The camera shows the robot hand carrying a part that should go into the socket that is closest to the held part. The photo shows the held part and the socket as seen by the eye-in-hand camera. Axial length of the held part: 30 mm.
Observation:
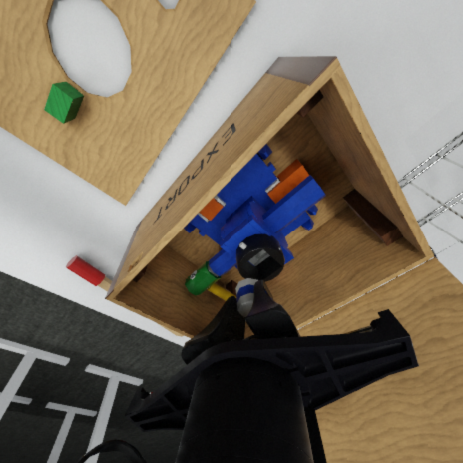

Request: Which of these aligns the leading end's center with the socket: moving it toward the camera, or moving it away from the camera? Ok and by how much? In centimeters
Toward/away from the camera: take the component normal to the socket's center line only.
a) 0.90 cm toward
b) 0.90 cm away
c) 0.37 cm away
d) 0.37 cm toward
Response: d
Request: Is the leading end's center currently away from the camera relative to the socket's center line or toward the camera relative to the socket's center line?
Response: Away
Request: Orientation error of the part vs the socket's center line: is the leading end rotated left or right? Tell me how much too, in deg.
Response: Right, 1 deg
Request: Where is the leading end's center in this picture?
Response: [248, 286]
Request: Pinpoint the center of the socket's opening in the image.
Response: [261, 266]
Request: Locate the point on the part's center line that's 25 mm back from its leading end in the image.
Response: [251, 306]
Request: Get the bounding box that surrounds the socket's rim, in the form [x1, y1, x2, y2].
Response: [240, 249, 282, 282]
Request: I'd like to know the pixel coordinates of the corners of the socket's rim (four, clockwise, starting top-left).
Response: [240, 267], [263, 249], [282, 266], [260, 282]
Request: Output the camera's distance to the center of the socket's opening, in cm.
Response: 23.3 cm
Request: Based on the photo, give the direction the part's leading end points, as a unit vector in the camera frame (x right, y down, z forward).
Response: [-0.03, -0.68, 0.74]
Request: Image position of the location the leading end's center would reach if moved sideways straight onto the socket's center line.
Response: [265, 279]
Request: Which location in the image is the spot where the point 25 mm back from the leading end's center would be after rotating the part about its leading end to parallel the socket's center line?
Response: [252, 306]
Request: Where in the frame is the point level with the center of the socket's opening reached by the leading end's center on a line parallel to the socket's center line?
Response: [246, 272]
